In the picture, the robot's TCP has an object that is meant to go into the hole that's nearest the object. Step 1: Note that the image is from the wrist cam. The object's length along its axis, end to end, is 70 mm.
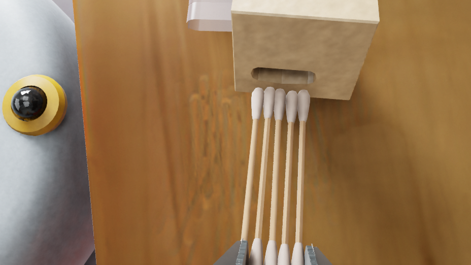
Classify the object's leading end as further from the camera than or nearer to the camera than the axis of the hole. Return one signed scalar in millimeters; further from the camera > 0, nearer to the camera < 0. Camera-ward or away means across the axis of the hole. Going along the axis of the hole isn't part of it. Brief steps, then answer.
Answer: Leading end at (281, 88), hole at (283, 76)
Gap along the axis ≈ 7.2 mm
Pushed straight in, it lands at (282, 73)
Its miss has a component of 3.6 px nearer to the camera
Scale that way ≈ 1.59 px/mm
Offset = 3.6 / 1.59 = 2.3 mm
Answer: -2.3
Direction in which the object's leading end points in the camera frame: [0.08, -0.86, 0.50]
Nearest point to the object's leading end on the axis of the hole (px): (282, 92)
